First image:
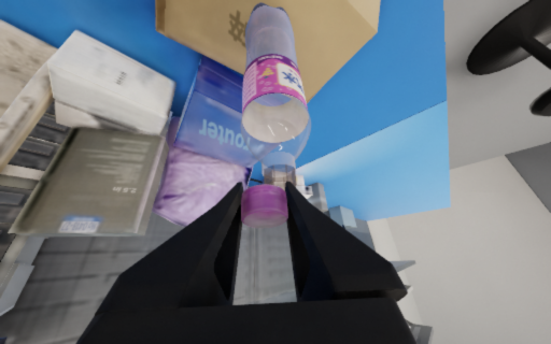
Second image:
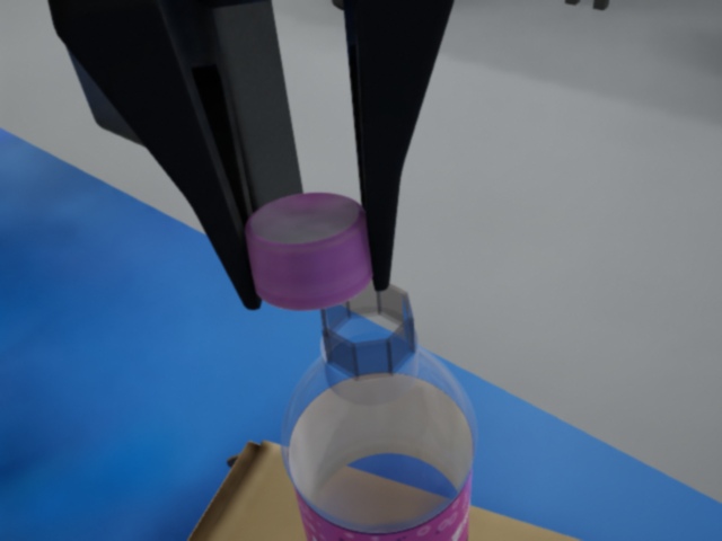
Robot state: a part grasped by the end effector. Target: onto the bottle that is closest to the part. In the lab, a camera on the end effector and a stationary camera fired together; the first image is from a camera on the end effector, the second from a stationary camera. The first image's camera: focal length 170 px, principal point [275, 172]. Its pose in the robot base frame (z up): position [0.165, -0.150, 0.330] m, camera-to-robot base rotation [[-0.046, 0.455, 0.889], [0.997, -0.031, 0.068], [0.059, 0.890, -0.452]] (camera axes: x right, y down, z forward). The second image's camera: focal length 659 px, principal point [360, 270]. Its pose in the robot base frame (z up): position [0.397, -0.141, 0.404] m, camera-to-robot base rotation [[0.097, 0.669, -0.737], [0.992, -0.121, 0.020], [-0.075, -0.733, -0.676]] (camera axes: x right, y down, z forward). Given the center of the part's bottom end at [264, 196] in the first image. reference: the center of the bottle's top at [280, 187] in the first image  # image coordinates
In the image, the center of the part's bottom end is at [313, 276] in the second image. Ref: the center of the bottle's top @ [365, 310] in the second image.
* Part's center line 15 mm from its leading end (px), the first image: [264, 217]
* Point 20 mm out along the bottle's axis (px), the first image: [282, 214]
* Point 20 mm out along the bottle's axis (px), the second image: [359, 251]
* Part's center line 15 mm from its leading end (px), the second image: [306, 224]
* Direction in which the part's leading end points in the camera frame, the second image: [0.09, 0.85, 0.52]
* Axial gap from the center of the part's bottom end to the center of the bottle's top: 9 mm
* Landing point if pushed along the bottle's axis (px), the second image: [318, 300]
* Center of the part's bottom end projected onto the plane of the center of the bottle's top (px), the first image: [263, 184]

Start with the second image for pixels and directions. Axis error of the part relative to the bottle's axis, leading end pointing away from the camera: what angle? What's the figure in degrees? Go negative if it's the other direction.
-11

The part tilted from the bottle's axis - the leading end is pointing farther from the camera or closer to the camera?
Closer

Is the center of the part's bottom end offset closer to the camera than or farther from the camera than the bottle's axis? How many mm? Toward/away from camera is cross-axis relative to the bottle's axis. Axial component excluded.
Farther, 6 mm

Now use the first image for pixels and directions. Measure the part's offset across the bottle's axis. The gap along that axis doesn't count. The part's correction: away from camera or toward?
Away from the camera.

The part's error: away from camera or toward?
Toward the camera.
